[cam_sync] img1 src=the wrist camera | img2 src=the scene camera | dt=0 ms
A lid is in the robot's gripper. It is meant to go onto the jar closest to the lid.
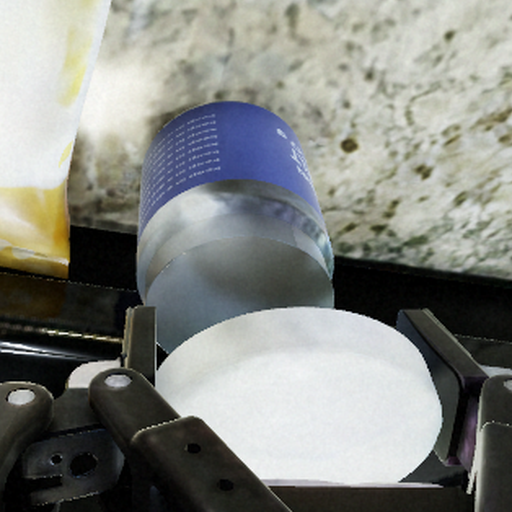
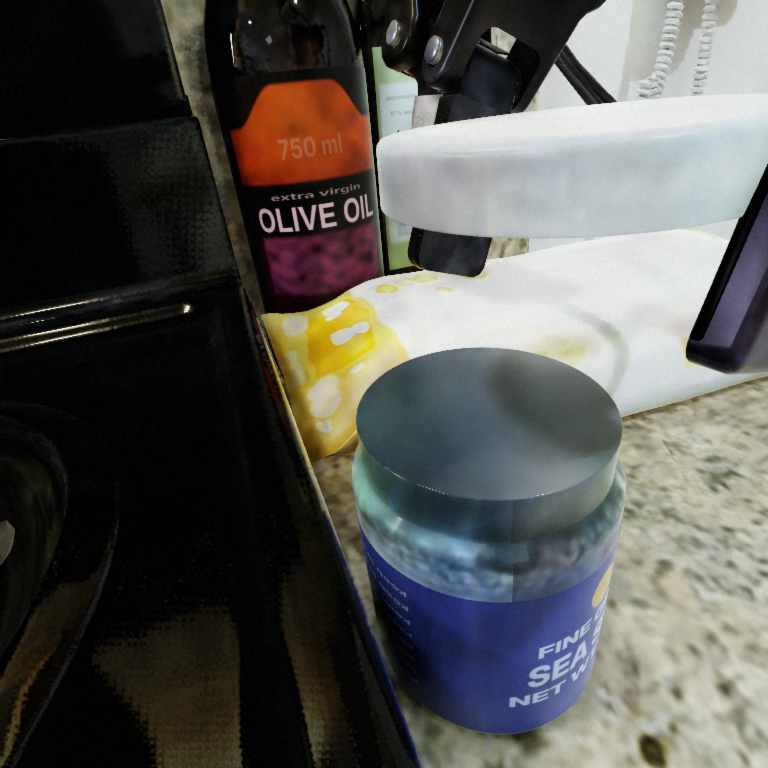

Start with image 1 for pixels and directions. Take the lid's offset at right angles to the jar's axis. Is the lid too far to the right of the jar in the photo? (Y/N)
Y
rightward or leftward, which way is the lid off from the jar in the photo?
rightward
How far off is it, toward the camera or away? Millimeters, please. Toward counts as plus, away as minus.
+11.4 mm
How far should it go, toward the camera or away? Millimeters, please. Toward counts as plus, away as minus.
-11.4 mm
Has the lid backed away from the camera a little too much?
No
